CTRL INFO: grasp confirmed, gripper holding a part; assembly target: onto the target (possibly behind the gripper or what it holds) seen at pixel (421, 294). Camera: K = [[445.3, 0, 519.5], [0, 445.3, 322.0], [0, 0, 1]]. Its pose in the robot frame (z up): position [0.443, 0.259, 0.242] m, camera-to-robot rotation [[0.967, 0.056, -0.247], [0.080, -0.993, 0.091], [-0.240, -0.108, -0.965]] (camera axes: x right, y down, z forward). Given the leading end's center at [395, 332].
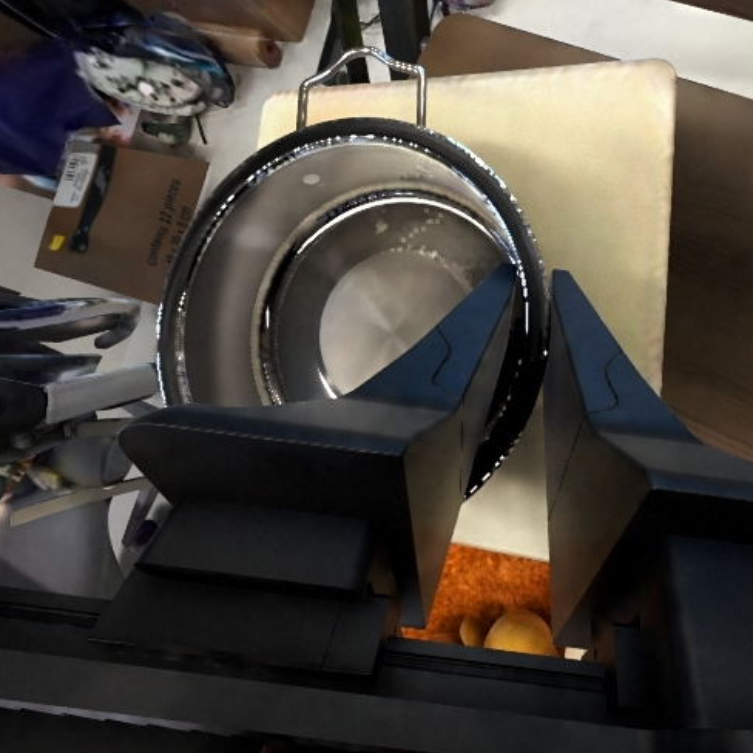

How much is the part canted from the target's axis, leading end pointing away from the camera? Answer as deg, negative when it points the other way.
3
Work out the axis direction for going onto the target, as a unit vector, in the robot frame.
[0.00, 0.00, -1.00]
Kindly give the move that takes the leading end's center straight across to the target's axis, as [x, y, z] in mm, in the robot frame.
[2.6, 13.1, 0.0]
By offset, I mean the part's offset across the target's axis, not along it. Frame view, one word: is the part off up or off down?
down
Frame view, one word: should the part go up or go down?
up
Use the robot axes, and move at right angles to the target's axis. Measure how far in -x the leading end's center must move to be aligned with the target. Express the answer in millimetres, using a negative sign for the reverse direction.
-3
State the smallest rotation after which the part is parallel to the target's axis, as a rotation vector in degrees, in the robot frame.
[0, -3, 0]
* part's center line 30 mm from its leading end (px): [335, 322]
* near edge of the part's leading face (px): [531, 370]
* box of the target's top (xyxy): [203, 53, 679, 585]
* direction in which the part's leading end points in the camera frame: [0.19, 0.10, 0.98]
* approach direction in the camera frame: [0.24, 0.11, 0.96]
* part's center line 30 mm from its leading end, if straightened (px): [329, 320]
